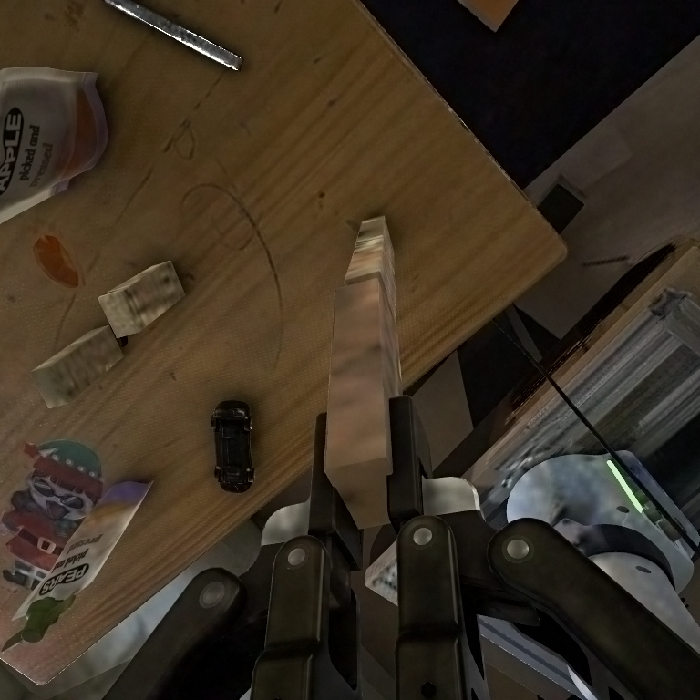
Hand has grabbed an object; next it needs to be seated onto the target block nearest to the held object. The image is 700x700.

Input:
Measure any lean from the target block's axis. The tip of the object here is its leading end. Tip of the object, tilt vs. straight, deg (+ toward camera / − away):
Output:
17°
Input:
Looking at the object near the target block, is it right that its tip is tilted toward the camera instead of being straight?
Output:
Yes
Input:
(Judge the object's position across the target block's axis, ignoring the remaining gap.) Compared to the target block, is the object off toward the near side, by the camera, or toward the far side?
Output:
Toward the near side, 8.4 mm.
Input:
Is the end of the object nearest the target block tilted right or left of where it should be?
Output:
left
